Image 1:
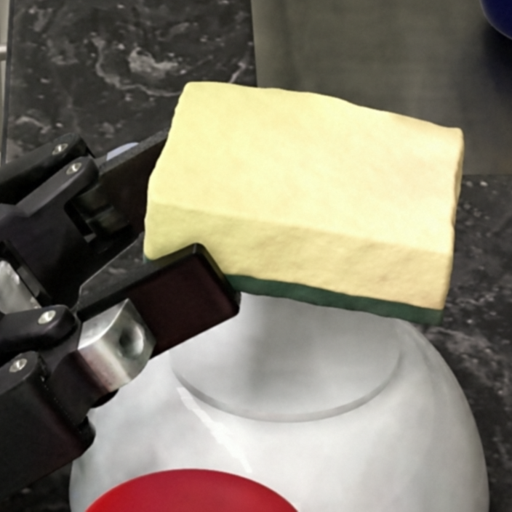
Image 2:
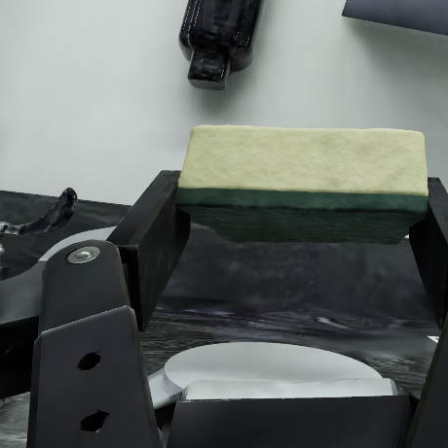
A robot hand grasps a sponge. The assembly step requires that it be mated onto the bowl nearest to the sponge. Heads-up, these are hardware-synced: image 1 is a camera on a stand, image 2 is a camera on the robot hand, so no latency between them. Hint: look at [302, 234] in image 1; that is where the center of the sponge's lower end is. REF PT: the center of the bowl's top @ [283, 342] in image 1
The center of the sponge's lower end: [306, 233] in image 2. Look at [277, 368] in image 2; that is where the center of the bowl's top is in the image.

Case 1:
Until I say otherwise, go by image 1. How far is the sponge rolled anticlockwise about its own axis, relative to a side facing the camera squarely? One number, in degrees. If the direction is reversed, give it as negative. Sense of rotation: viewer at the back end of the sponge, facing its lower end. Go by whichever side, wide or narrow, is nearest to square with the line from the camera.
-1
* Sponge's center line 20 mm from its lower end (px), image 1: [313, 170]
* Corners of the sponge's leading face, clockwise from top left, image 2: [151, 209], [434, 217], [399, 247], [225, 242]
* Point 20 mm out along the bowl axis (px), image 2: [289, 293]
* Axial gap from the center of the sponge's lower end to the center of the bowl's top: 38.1 mm
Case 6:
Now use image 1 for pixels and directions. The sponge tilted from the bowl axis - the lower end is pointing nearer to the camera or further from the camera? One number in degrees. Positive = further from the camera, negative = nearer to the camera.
-4
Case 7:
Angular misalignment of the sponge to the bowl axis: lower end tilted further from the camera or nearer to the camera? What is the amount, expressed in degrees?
Nearer, 4°
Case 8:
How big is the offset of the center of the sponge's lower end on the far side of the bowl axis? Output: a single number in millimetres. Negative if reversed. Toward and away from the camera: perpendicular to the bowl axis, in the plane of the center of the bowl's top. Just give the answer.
-2.6
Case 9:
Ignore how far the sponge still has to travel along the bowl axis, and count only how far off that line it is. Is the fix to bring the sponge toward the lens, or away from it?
Away from the lens, 2.6 mm.
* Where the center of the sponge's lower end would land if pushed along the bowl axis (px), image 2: [287, 365]
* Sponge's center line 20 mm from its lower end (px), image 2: [310, 173]
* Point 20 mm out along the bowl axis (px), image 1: [285, 283]
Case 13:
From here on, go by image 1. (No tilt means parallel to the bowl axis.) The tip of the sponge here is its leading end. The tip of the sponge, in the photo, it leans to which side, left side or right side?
left
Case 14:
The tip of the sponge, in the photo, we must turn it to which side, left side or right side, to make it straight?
right
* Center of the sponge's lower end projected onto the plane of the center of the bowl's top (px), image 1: [299, 348]
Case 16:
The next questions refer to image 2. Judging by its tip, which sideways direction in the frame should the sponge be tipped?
Left
